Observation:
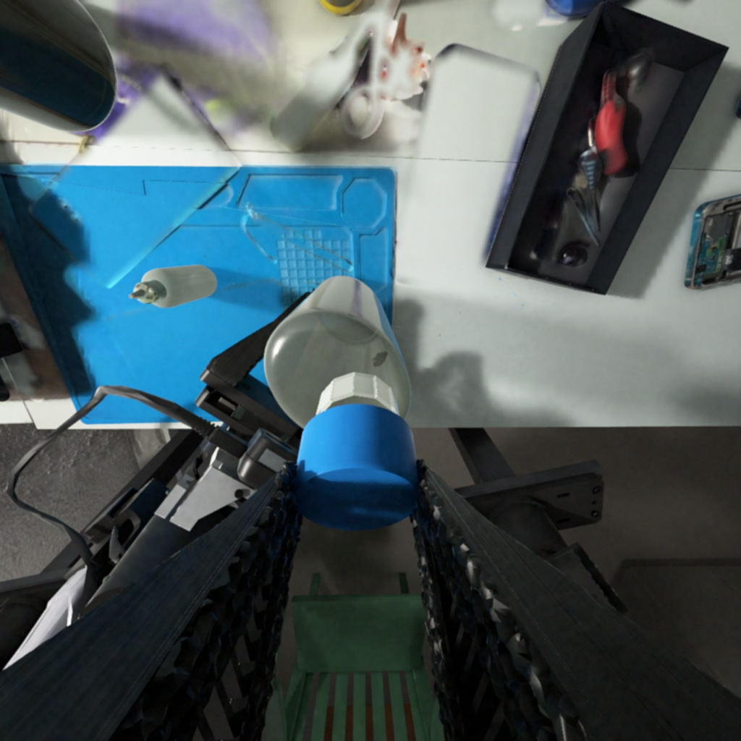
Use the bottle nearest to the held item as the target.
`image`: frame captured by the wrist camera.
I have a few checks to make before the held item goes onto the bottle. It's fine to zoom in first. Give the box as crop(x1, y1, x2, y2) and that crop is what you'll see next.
crop(270, 360, 430, 520)
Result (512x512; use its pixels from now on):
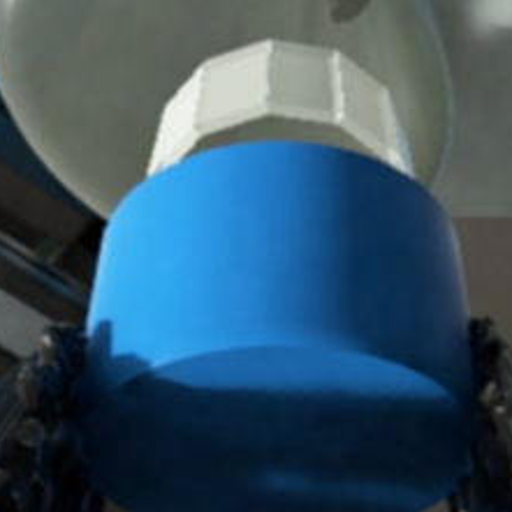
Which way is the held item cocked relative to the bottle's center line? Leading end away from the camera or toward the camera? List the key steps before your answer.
If it were straight, the held item would be seen about 36° from end-on
It's seen about 53° from end-on
Its rear end leans 53 - 36 = 17° away from the camera, so its leading end points toward the camera
Answer: Toward
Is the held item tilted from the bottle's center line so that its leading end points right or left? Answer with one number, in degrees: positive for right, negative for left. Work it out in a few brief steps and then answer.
Leading end at (281, 264)
20 mm back along its center line: (279, 442)
If it were straight, that would be at (279, 399)
The difference has a component of 0.8 px right
At about 11.08 px/mm, that's 0.8 / 11.08 = 0.1 mm
Its rear end leans asin(0.1 / 20) = 0° that way
Answer: 0
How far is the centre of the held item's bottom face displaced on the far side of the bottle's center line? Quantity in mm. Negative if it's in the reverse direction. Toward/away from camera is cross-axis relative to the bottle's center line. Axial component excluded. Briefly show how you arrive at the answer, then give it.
Leading end at (281, 264), bottle at (280, 230)
Gap along the axis ≈ 6.6 mm
Pushed straight on, it lands at (281, 230)
Its miss has a component of 0.1 px away from the camera
Scale that way ≈ 7.41 px/mm
Offset = 0.1 / 7.41 = 0.0 mm
Answer: 0.0
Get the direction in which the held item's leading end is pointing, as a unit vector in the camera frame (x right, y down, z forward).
[-0.03, -0.64, 0.77]
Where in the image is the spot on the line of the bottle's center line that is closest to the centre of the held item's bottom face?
(280, 264)
